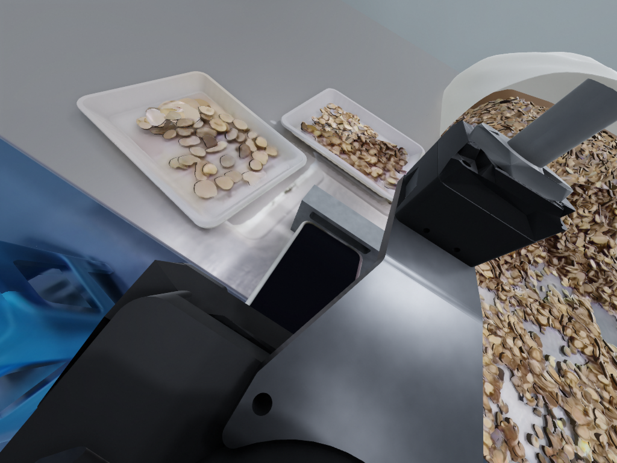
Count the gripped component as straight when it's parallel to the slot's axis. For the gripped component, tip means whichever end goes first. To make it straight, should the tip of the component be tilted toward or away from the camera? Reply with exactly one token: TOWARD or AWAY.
TOWARD
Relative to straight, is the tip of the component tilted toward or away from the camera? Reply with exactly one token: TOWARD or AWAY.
AWAY
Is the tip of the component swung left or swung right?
It's swung left.
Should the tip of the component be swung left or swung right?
It should be swung right.
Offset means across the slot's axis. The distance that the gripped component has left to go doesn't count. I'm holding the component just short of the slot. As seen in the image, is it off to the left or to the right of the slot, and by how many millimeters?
To the left, 3.2 mm
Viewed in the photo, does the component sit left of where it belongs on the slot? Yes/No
Yes
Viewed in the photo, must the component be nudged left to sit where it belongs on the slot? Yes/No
No
